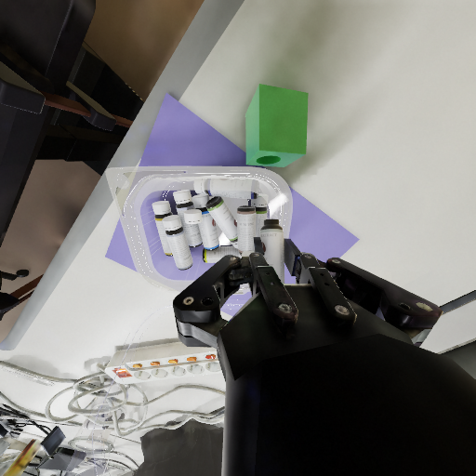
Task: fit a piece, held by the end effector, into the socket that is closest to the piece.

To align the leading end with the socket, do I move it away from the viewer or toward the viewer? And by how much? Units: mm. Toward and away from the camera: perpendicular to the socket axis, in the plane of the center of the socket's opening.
Hard to tell from this view: somewhere between 6.0 mm toward and 7.0 mm away. A closer look or another angle would help.

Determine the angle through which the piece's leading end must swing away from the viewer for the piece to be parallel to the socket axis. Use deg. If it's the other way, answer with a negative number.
-14

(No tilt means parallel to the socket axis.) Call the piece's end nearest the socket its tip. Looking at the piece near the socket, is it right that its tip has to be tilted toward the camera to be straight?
Yes

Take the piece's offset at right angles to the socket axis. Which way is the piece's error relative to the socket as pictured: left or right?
Right

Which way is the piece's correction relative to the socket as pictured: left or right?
Left

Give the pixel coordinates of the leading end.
(271, 220)

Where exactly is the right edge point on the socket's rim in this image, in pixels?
(280, 159)

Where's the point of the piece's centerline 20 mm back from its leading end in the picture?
(271, 239)

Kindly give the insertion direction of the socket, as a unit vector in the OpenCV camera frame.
[-0.01, -0.99, -0.12]

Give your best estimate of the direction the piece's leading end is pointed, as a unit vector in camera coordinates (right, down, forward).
[0.01, -0.99, 0.13]

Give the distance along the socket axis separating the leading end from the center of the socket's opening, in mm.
61.7

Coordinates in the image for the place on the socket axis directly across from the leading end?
(267, 220)

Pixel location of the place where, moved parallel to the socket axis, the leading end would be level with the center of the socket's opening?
(271, 158)
